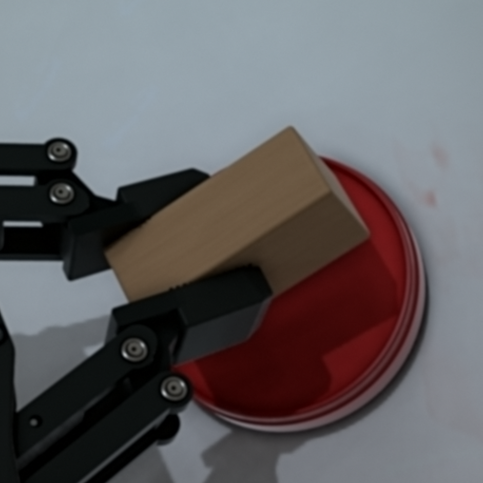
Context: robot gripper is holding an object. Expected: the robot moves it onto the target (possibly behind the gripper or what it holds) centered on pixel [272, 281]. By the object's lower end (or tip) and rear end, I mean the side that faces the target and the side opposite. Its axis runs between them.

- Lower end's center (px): (263, 262)
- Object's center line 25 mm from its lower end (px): (220, 227)
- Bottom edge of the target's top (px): (277, 419)
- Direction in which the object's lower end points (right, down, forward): [0.41, 0.26, 0.88]
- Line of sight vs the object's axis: 25 deg
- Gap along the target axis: 19.7 mm
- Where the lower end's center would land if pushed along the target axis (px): (288, 288)

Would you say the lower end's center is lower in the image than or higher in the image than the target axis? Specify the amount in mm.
Lower, 2.0 mm

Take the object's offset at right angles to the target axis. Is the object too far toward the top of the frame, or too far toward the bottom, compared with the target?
Too far toward the bottom

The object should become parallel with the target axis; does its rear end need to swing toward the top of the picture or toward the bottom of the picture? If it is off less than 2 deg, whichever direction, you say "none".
none

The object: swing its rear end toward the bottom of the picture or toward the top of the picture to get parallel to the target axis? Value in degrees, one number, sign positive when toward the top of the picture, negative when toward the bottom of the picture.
+1

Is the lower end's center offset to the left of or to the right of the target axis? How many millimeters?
Right, 3.6 mm

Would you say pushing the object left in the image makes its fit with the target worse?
No
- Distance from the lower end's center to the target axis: 4.1 mm
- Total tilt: 3 deg
